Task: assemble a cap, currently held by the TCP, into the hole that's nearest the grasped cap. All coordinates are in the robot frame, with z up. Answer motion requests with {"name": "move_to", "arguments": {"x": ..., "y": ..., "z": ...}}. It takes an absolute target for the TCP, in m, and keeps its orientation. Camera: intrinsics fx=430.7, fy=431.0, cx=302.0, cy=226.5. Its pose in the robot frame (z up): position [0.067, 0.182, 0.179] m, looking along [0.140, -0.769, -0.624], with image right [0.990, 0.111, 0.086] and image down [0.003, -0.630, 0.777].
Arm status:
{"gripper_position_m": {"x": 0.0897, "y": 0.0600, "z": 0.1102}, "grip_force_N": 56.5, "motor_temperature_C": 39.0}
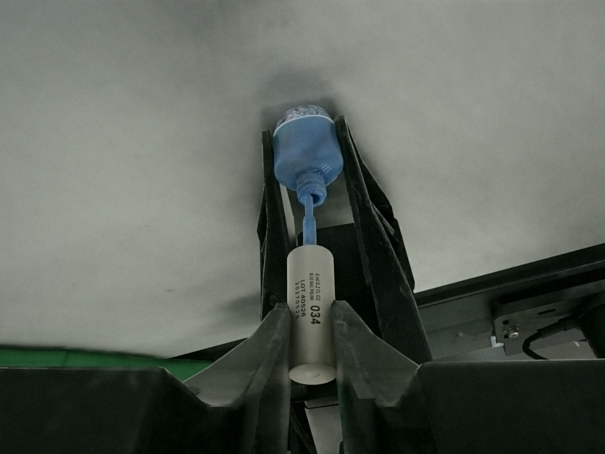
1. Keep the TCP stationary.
{"name": "move_to", "arguments": {"x": 0.0897, "y": 0.0600, "z": 0.1102}}
